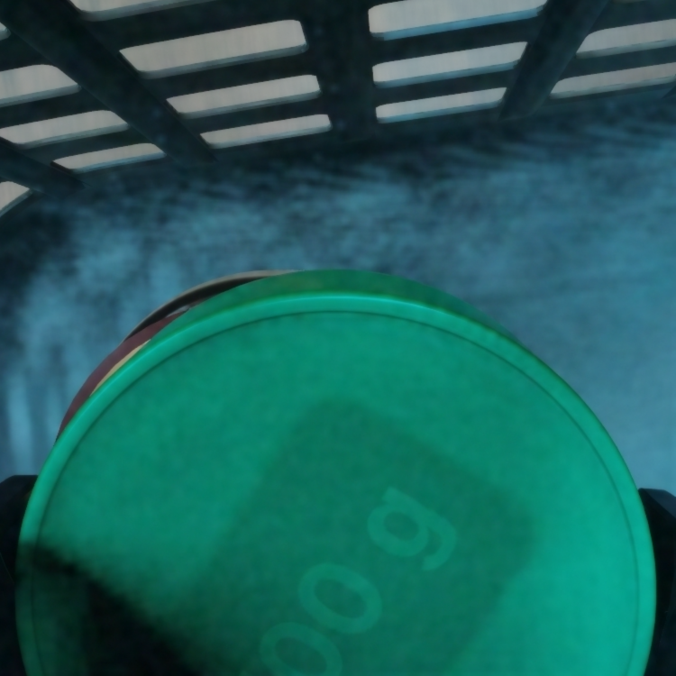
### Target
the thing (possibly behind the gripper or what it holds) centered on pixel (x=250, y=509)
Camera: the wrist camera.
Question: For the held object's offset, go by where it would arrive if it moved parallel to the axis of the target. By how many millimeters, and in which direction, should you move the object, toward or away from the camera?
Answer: 4.4 mm away from the camera
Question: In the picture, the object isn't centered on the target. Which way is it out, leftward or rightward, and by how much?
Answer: Rightward, 11.7 mm
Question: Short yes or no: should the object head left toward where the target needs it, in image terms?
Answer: Yes
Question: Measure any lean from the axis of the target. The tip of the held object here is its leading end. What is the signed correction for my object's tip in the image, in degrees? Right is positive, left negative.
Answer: 5°
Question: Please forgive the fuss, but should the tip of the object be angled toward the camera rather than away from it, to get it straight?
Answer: No
